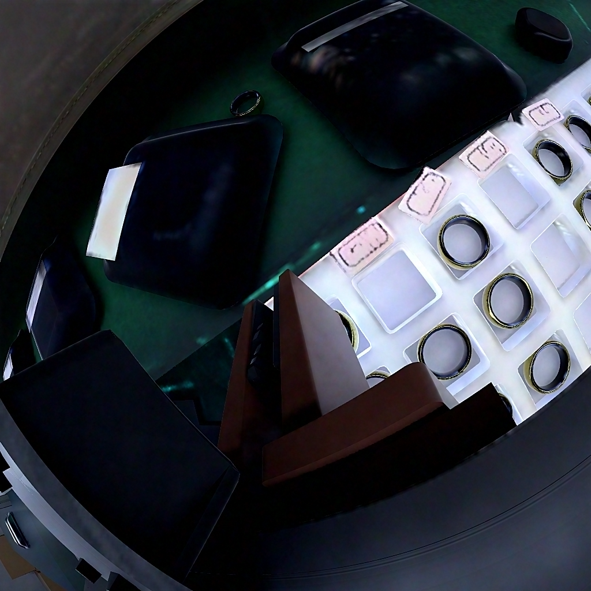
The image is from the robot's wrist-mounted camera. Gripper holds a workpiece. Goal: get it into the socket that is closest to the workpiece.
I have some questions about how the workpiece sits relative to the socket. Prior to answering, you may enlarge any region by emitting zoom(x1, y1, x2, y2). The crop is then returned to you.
zoom(250, 250, 450, 450)
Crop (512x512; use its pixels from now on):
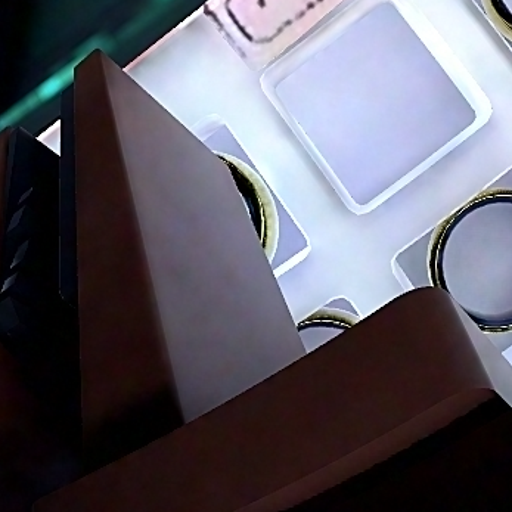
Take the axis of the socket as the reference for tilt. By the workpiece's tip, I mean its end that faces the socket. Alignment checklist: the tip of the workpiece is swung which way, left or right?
right
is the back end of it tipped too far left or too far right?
left
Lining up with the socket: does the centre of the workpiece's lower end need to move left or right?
left
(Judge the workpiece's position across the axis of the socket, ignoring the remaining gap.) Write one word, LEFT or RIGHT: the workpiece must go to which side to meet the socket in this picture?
LEFT
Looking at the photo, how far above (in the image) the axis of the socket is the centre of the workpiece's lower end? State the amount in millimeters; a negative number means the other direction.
0.6
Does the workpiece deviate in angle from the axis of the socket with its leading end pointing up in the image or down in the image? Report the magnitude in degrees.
0 degrees
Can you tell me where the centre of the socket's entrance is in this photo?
[196, 227]
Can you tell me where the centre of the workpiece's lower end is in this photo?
[205, 227]
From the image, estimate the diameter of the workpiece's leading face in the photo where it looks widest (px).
153 px
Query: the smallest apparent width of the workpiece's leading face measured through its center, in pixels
143 px
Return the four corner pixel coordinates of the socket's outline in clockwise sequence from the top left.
[87, 206], [215, 110], [314, 249], [177, 341]
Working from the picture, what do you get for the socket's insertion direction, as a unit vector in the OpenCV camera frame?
[0.34, 0.08, 0.94]
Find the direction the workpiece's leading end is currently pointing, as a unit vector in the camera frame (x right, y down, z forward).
[0.46, 0.07, 0.89]
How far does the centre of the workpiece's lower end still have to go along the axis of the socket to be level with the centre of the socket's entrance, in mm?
Can't tell exactly from nearly end-on: roughly 0 to 11 mm. A look from the side would settle it.
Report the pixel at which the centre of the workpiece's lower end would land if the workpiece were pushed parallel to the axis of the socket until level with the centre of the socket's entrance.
[215, 224]
